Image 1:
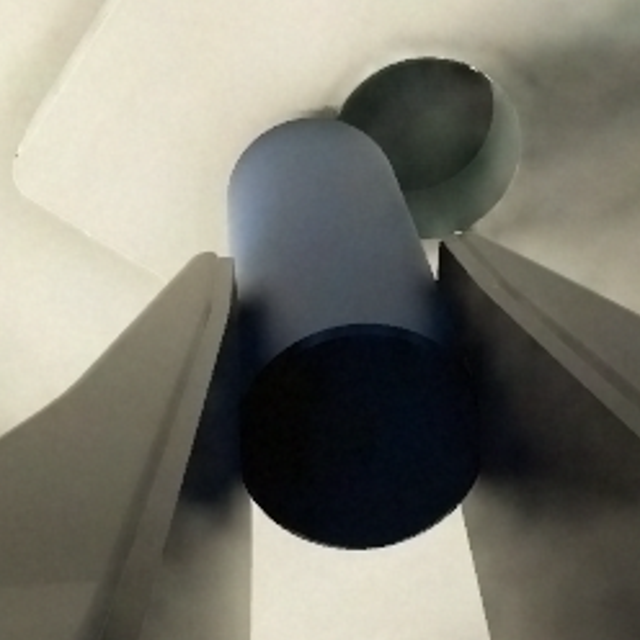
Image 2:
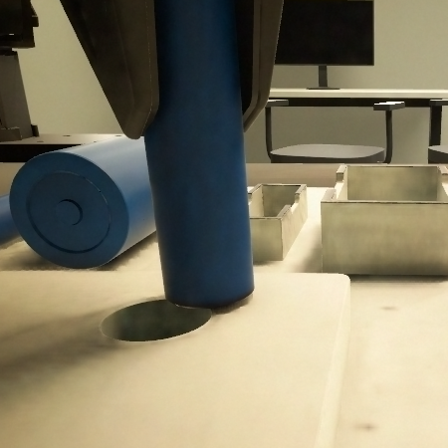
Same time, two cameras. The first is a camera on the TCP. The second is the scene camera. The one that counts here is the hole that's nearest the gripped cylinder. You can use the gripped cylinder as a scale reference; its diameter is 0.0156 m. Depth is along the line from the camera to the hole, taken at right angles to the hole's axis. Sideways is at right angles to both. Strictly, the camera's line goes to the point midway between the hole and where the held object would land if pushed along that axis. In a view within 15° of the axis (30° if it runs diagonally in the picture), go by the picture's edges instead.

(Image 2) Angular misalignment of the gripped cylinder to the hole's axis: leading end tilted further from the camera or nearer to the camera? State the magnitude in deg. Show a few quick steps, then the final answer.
If it were straight, the gripped cylinder would be seen about 70° from end-on
It's seen about 68° from end-on
Its tail end leans 70 - 68 = 2° nearer to the camera, so its leading end points further from the camera
Answer: 2° further

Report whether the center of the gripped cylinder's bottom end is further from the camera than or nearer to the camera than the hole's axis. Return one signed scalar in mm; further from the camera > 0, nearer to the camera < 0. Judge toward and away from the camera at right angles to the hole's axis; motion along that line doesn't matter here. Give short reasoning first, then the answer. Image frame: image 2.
Image 2: leading end at (210, 292), hole at (157, 317)
Image 1: leading end at (311, 198), hole at (424, 150)
Let g be the gap along the axis, d the offset away from image 2's camera, and s the offset to the right in image 2
s ≈ 9.2 mm
In image 2 it looks 3.2 mm out along the axis: 0.93 g + 0.38 d - 0.02 s = 3.2
In image 1 it looks -0.1 mm out along the axis: 0.32 g + 0.76 d - 0.57 s = -0.1
Solving: g = 1.1 mm, d = 6.3 mm
Answer: 6.3

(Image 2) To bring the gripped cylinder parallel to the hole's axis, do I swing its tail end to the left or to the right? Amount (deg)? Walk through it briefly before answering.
Leading end at (210, 292)
30 mm back along its center line: (193, 121)
If it were straight, that would be at (193, 121)
The difference has a component of 0.3 px to the left
At about 6.43 px/mm, that's 0.3 / 6.43 = 0.0 mm
Its tail end leans asin(0.0 / 30) = 0° that way
Answer: 0°
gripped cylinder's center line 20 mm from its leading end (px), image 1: (327, 275)
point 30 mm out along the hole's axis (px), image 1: (476, 272)
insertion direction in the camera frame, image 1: [-0.03, -0.38, 0.92]
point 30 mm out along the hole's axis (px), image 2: (132, 132)
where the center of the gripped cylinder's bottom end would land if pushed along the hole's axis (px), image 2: (211, 297)
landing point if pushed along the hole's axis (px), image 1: (311, 194)

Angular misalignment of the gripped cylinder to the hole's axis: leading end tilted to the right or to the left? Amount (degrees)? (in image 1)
1° left

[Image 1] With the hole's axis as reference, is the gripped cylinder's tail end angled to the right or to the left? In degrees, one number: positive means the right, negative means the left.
1
